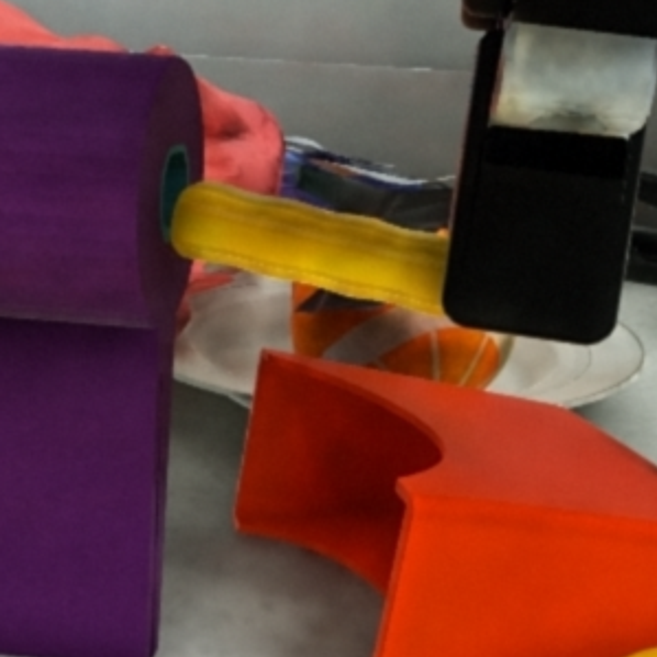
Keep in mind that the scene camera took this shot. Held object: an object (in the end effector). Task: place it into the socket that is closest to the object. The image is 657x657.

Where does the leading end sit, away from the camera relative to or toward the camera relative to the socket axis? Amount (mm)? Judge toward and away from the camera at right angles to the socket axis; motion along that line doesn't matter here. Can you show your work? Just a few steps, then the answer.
Leading end at [180, 213], socket at [175, 192]
Gap along the axis ≈ 1.5 mm
Pushed straight in, it lands at [170, 212]
Its miss has a component of 3.1 px toward the camera
Scale that way ≈ 1.67 px/mm
Offset = 3.1 / 1.67 = 1.9 mm
Final answer: Toward, 1.9 mm
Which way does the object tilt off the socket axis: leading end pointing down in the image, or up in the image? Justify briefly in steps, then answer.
Leading end at [180, 213]
30 mm back along its center line: [385, 262]
If it were straight, that would be at [390, 229]
The difference has a component of 33.2 px down in the image
At about 7.11 px/mm, that's 33.2 / 7.11 = 4.7 mm
Its rear end leans asin(4.7 / 30) = 9° that way, so its leading end points up in the image
Final answer: Up
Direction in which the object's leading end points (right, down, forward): [-0.97, -0.23, 0.08]
